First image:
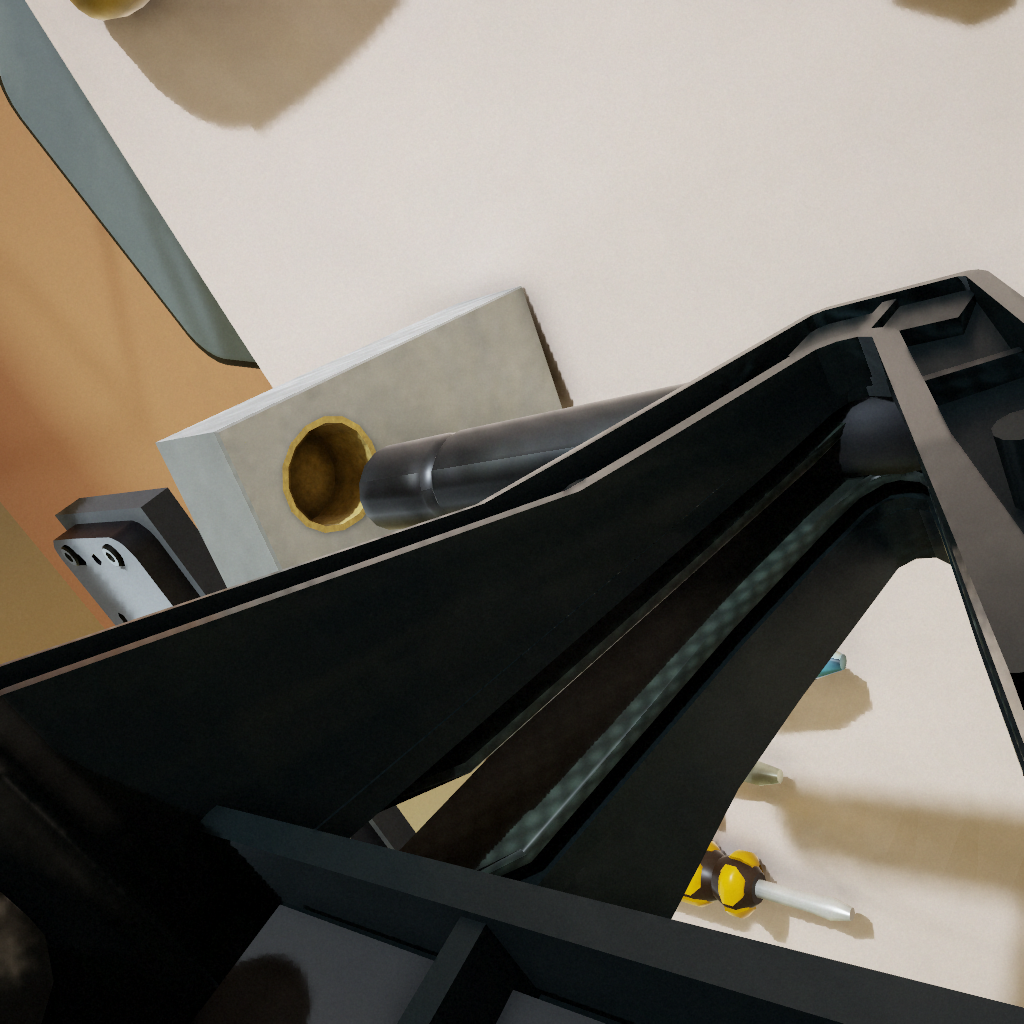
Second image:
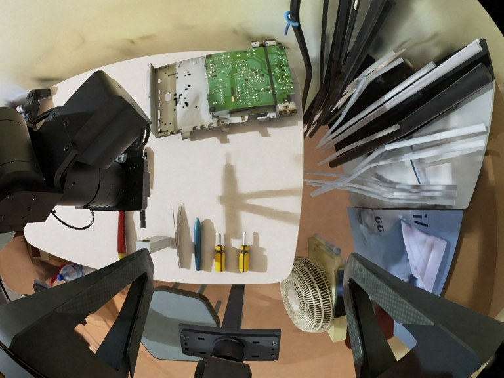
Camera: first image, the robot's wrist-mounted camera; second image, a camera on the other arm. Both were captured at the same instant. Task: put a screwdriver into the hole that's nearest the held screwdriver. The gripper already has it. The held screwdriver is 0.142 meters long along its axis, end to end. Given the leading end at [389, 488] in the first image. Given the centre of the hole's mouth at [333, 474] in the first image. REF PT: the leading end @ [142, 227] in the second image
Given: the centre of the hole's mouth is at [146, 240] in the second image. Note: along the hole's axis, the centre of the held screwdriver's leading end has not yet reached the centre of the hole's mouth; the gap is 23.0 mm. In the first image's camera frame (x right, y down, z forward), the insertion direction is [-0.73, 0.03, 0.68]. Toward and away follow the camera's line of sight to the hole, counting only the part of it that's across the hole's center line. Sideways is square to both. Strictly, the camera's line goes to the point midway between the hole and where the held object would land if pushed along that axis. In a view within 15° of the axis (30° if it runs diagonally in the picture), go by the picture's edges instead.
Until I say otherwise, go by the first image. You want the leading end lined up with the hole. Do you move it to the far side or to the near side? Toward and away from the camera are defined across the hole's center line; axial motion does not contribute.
far side

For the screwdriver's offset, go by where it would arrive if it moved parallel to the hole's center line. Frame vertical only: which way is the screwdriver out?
Toward the bottom

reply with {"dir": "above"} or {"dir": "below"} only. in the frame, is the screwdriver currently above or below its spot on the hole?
{"dir": "below"}

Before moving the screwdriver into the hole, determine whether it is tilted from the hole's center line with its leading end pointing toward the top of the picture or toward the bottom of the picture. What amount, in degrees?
down, 3°

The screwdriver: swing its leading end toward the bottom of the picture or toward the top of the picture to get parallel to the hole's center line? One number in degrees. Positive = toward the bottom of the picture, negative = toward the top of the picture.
-3

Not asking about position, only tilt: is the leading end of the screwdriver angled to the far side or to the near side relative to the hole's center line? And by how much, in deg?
0°
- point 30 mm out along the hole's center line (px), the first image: [474, 460]
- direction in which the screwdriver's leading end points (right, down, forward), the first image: [-0.72, 0.08, 0.69]
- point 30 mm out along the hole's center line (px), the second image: [146, 223]
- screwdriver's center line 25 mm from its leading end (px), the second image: [142, 212]
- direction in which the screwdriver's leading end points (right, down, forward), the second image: [0.01, 1.00, -0.05]
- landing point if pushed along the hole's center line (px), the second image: [143, 241]
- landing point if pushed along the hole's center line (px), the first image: [286, 496]

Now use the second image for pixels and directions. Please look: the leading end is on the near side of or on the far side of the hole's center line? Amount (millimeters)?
near side, 6 mm

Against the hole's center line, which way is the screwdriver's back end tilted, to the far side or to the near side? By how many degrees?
far side, 2°

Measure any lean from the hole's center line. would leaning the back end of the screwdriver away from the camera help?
no
